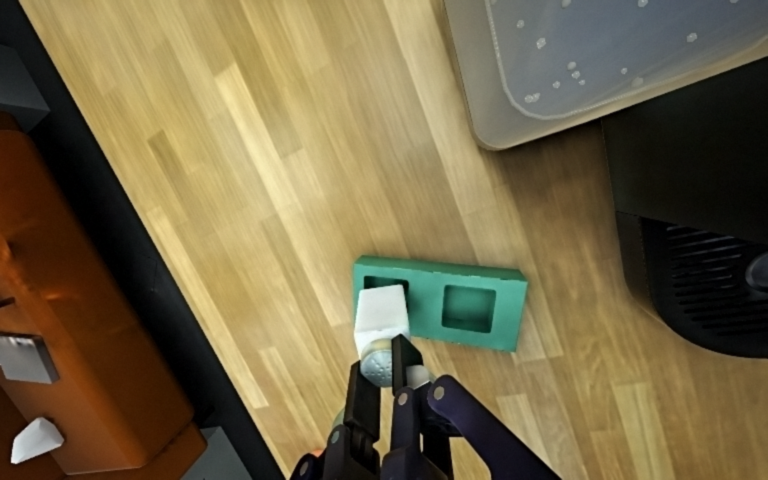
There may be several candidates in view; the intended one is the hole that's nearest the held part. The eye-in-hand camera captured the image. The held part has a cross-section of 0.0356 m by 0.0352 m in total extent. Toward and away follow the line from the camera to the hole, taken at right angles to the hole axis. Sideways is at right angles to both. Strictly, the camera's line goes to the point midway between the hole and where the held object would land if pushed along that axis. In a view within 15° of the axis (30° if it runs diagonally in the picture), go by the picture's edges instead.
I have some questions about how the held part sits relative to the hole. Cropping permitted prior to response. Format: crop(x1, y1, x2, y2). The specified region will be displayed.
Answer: crop(310, 270, 450, 410)
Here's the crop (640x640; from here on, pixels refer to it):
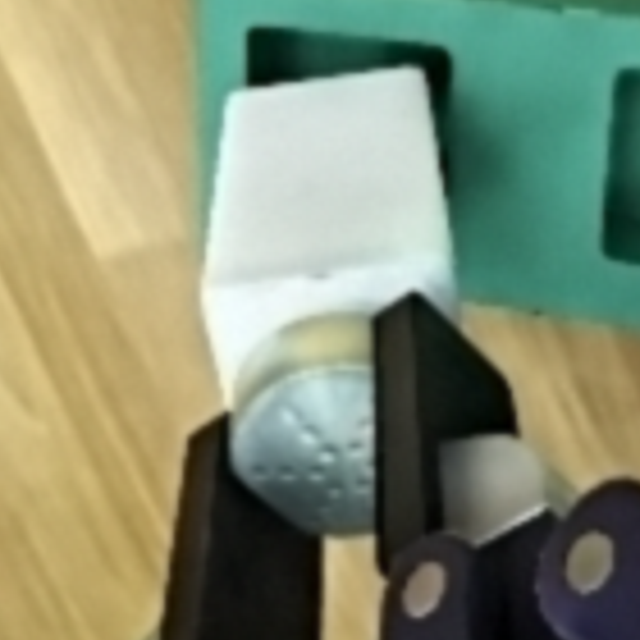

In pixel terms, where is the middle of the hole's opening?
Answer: (344, 130)

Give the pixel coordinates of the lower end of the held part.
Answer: (338, 155)

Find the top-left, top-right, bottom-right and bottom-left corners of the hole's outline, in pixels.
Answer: (244, 23), (452, 46), (443, 236), (245, 206)

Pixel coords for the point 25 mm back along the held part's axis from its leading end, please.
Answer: (340, 248)

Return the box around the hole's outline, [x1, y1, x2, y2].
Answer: [244, 23, 452, 236]

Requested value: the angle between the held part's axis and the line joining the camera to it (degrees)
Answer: 36

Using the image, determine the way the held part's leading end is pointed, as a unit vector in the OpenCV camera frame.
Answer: [-0.01, -0.37, 0.93]

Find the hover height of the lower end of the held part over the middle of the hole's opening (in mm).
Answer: 6.0

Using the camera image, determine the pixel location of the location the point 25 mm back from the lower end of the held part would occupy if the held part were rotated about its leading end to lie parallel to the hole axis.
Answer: (303, 230)

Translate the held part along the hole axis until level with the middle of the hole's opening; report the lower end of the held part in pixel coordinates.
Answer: (346, 139)

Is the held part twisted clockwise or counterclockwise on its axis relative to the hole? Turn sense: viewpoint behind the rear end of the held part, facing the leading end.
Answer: counterclockwise

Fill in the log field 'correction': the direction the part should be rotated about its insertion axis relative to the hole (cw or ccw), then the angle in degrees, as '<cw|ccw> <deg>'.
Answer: cw 9

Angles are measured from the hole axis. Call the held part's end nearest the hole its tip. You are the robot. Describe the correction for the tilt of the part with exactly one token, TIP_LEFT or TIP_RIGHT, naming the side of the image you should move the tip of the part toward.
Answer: TIP_RIGHT

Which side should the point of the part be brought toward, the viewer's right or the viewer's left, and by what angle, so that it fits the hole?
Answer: The viewer's right, 16°

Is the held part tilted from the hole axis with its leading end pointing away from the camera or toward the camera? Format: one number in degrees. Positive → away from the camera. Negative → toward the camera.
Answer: -1

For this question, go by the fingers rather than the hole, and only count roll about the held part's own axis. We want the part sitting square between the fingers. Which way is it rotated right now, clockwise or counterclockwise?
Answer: Right now it's rotated clockwise, by 31°.

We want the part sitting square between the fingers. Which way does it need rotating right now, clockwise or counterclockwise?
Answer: It needs rotating counterclockwise, by 31°.

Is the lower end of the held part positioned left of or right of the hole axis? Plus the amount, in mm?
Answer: 1.0 mm right

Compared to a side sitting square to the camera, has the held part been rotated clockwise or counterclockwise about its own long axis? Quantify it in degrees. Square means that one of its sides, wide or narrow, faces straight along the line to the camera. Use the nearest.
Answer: 8° counterclockwise

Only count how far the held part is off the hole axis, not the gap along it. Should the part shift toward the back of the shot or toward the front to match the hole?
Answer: Toward the front

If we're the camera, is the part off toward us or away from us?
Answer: away from us
